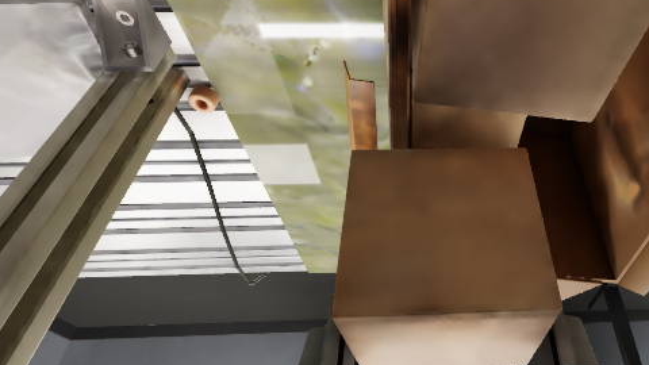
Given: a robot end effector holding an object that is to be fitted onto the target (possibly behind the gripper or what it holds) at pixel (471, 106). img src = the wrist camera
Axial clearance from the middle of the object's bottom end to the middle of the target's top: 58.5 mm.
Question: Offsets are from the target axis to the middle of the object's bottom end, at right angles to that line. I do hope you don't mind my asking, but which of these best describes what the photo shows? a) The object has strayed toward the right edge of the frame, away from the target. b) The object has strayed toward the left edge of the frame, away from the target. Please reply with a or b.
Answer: b
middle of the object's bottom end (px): [440, 198]
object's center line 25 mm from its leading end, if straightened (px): [441, 255]
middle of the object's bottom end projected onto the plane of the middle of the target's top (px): [437, 100]
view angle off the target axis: 39.2°
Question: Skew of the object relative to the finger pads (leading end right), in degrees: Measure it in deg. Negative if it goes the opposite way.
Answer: 0.1
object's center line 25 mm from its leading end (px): [442, 256]
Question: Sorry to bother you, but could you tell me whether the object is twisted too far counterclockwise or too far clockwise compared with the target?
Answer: Counterclockwise
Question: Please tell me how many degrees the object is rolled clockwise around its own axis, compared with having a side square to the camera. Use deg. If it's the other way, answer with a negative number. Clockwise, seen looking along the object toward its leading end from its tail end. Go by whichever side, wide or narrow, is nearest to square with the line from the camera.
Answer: 2.4
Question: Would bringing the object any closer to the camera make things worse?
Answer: Yes
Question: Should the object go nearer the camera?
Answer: No
